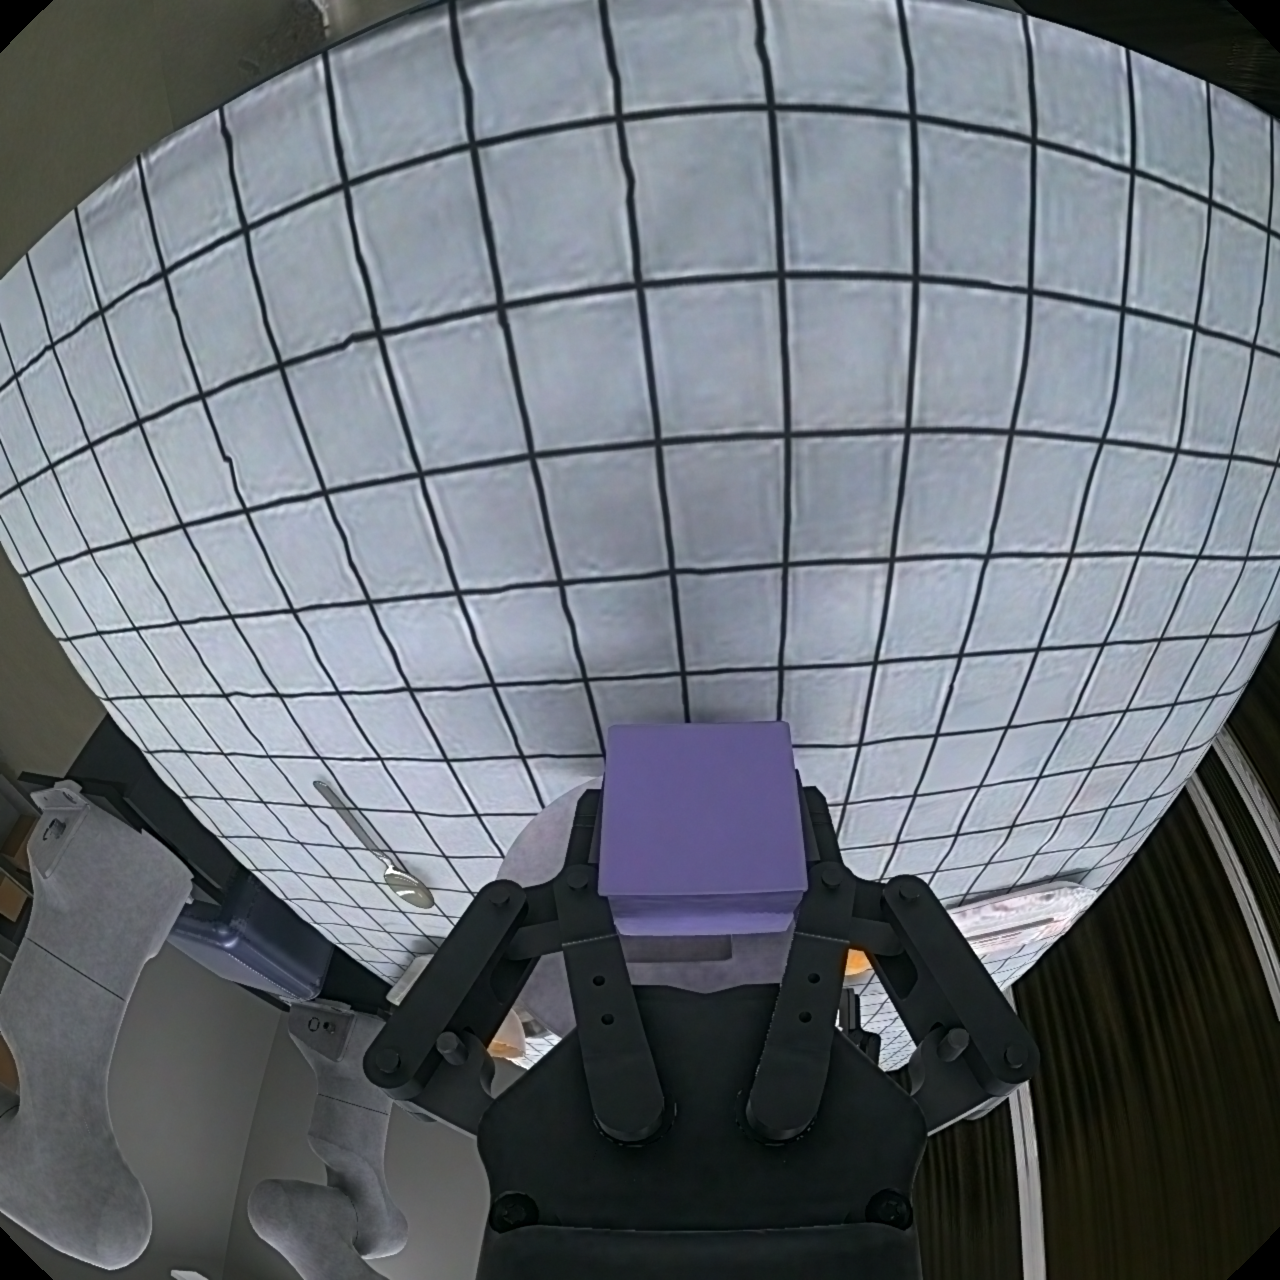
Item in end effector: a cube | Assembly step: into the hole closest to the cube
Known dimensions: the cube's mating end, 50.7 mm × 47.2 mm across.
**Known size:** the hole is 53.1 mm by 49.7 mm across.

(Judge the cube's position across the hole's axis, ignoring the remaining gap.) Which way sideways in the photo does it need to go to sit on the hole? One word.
left
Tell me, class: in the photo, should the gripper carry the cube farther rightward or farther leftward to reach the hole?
It should carry it farther leftward.
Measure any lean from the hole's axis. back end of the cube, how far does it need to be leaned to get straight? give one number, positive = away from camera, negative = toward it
+11°
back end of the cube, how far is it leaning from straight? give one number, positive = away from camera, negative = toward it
-11°
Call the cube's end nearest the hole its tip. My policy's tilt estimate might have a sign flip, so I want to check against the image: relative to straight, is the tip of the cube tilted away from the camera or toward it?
The tip is tilted away from the camera.
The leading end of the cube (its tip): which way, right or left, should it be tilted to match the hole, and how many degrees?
Right, 2°
